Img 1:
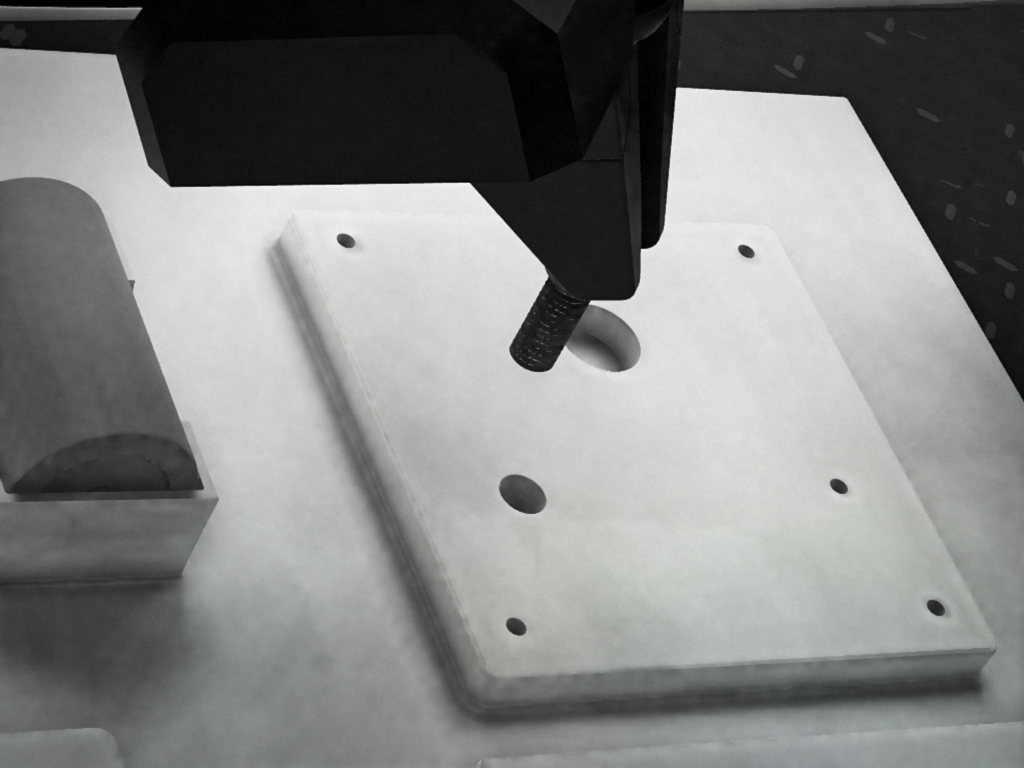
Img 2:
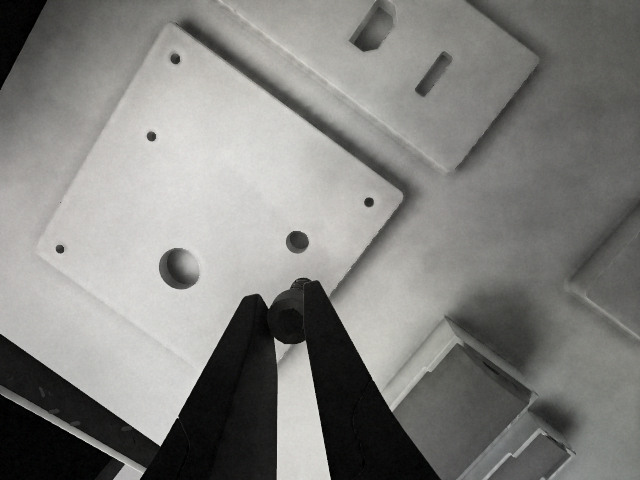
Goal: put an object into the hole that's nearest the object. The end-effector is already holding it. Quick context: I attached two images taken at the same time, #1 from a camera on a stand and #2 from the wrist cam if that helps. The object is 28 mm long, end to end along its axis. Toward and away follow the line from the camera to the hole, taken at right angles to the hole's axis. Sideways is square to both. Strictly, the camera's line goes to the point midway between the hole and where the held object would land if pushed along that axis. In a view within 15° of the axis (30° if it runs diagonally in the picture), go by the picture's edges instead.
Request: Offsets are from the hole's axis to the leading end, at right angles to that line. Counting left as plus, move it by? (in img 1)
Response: -10.9 mm

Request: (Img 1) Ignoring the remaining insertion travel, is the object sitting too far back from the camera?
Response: No.
